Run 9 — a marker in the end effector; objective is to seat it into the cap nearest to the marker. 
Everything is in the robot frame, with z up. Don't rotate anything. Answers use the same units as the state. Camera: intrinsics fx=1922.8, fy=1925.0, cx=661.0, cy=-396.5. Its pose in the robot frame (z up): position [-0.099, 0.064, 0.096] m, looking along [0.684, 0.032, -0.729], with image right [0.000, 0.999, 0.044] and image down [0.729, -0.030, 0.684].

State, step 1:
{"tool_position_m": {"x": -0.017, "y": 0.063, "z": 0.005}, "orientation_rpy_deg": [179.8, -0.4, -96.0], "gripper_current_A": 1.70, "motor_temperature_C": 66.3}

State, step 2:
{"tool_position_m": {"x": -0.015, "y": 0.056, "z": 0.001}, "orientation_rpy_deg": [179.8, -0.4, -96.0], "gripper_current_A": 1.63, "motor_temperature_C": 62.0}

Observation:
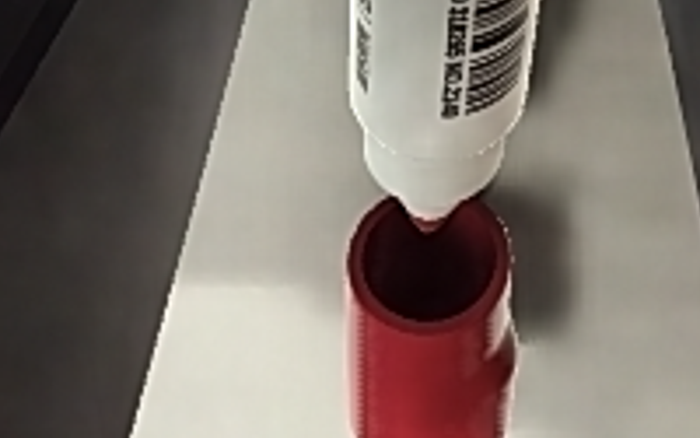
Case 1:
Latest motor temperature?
62.0 C

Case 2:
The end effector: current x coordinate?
-0.015

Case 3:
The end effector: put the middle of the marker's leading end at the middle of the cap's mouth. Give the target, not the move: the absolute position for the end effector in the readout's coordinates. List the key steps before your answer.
Now at {"x": -0.015, "y": 0.056, "z": 0.001}
Move by {"x": 0.002, "y": 0.000, "z": 0.002}
x: -0.015 + 0.002 = -0.013
y: 0.056 + 0.000 = 0.056
z: 0.001 + 0.002 = 0.003
Answer: {"x": -0.013, "y": 0.056, "z": 0.003}
